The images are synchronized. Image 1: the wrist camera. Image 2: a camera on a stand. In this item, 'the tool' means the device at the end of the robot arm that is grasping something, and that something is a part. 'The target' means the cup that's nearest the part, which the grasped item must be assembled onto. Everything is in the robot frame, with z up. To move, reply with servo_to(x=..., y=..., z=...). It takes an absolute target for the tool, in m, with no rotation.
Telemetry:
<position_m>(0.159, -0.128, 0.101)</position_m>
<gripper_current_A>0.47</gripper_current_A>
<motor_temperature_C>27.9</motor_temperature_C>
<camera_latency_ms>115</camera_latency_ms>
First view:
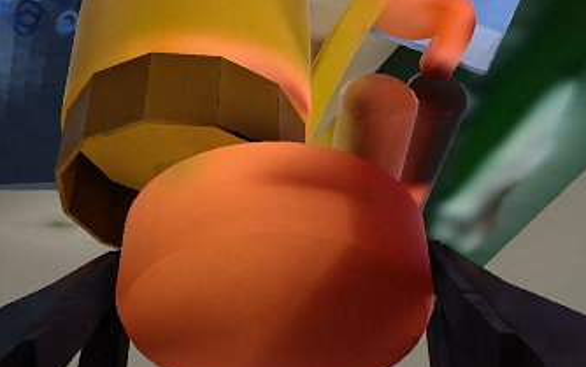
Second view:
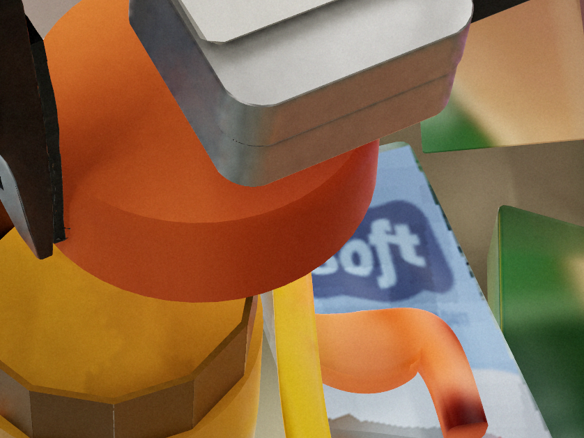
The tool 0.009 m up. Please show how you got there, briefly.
Now at (0.159, -0.128, 0.101)
Move by (0.000, 0.000, 0.009)
x: 0.159 + 0.000 = 0.159
y: -0.128 + 0.000 = -0.128
z: 0.101 + 0.009 = 0.110
Answer: servo_to(x=0.159, y=-0.128, z=0.110)

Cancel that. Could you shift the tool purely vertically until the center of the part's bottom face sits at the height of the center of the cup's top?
servo_to(x=0.159, y=-0.128, z=0.086)
